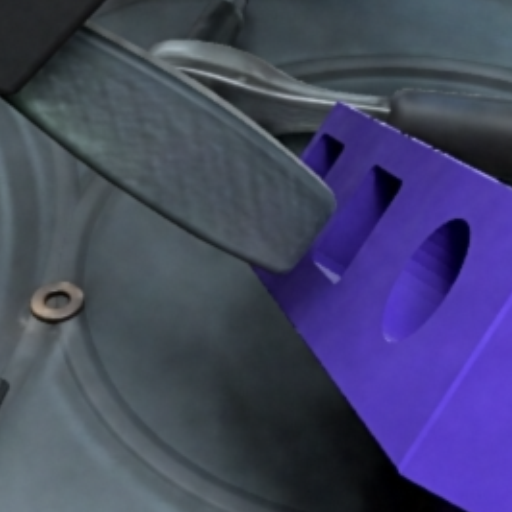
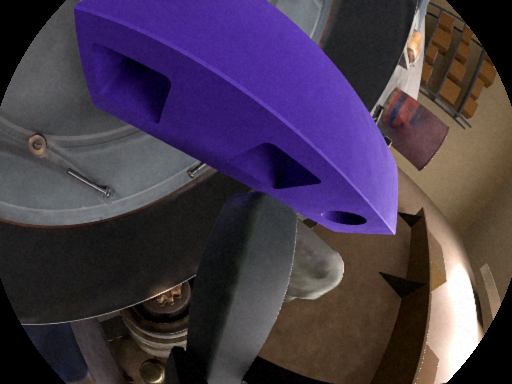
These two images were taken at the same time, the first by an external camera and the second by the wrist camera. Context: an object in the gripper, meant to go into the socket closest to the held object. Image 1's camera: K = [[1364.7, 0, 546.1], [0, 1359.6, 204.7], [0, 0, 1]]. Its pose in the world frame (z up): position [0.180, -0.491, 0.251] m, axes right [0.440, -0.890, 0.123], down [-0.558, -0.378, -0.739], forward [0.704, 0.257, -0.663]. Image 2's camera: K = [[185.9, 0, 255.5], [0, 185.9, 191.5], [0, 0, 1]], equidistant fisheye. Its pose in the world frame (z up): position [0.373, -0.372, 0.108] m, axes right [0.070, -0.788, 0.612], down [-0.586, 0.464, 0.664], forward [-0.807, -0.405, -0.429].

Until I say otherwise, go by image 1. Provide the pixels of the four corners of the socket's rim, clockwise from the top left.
[374, 163], [404, 182], [335, 285], [310, 258]
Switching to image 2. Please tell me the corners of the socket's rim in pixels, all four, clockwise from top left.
[225, 161], [268, 140], [324, 183], [275, 189]
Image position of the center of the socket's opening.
[272, 171]
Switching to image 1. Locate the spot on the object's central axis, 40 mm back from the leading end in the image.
[109, 101]
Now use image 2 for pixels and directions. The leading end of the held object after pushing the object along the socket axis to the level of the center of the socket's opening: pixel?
[269, 179]
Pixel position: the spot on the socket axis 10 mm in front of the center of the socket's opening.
[263, 203]
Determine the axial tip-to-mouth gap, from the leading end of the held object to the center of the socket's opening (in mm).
6.8 mm
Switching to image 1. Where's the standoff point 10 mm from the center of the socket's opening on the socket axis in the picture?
[309, 192]
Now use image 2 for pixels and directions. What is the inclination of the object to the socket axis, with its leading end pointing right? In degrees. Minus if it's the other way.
-1
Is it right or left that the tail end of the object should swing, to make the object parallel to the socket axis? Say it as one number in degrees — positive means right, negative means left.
-1
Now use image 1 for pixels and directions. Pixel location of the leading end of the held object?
[310, 233]
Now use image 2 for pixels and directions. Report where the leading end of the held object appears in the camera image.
[264, 199]
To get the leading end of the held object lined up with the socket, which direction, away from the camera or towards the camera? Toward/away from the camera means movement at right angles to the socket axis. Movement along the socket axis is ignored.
towards
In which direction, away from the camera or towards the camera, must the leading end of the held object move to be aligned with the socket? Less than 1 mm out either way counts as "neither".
towards
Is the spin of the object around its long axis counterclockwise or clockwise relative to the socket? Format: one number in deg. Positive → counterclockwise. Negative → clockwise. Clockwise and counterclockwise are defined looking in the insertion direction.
-3
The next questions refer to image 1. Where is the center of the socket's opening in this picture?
[355, 221]
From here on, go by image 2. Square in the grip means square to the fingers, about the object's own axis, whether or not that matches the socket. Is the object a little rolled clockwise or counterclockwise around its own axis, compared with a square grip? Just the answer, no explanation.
clockwise
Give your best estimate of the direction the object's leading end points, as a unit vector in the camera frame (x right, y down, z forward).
[0.27, -0.91, 0.31]
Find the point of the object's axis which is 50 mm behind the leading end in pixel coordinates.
[219, 348]
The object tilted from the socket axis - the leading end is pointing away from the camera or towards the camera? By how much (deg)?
away, 1 deg
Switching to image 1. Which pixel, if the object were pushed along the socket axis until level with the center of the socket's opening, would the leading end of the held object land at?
[342, 253]
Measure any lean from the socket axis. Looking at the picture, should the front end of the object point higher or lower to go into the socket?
higher
